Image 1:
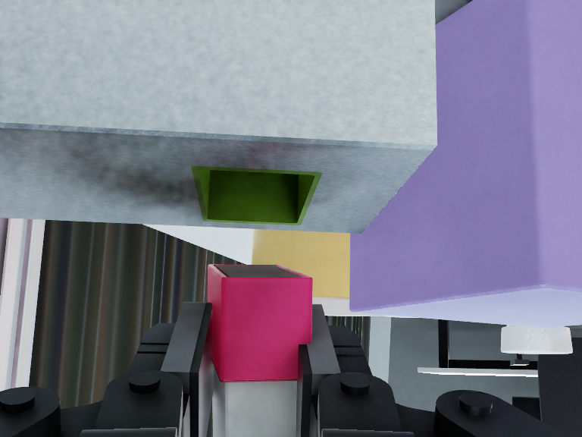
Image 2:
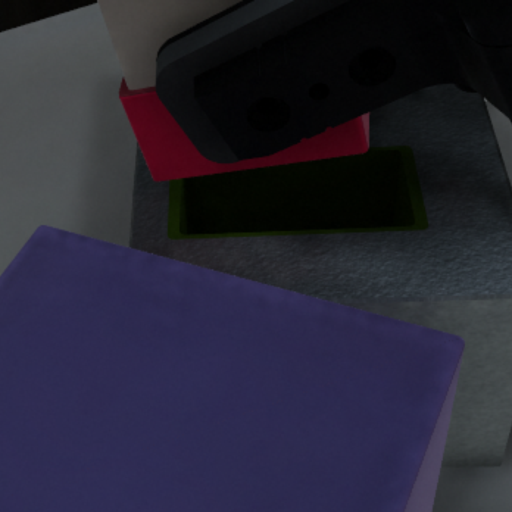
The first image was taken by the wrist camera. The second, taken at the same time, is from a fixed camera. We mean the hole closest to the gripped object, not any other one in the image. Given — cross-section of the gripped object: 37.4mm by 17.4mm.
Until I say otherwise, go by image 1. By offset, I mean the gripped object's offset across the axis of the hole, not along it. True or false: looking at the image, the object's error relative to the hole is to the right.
True
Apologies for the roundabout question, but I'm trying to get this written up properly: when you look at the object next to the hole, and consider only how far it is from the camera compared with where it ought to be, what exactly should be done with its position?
Move it closer to the camera
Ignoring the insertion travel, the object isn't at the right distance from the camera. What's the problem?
It's too far from the camera.
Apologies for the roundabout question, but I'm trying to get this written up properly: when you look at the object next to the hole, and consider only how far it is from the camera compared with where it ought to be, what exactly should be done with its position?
Move it closer to the camera
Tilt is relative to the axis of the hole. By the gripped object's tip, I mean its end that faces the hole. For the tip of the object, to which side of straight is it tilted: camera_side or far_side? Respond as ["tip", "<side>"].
["tip", "camera_side"]
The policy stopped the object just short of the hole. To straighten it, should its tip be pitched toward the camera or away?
Its tip should be pitched away from the camera.
